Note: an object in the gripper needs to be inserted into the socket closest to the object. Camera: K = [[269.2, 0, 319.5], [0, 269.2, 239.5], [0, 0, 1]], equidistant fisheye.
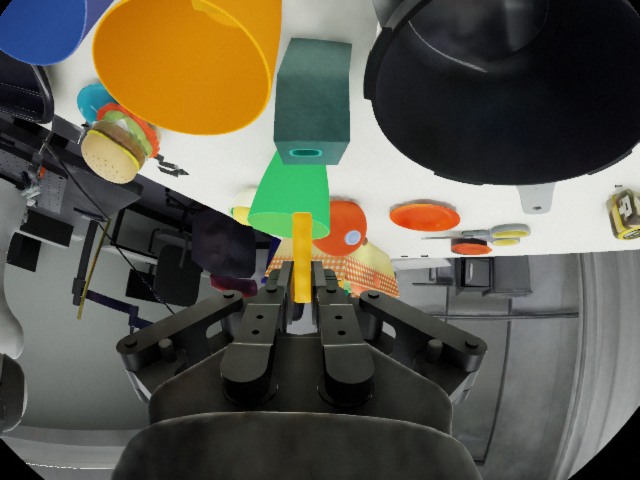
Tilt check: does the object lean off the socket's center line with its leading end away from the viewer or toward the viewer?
toward
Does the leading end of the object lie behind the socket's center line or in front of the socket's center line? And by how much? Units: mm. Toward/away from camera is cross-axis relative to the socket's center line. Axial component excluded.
Unclear from this view: somewhere between 1.0 mm behind and 11.0 mm behind. I'd look again from closer, or from another side.
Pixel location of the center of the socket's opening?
(305, 153)
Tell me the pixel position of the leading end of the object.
(302, 212)
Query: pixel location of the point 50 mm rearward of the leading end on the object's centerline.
(302, 293)
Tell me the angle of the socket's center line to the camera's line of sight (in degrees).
75°
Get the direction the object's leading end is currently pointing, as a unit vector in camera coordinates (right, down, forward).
[0.01, -0.98, -0.20]
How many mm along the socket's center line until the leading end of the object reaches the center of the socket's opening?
34.3 mm
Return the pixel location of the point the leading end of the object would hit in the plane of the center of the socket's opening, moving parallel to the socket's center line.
(302, 154)
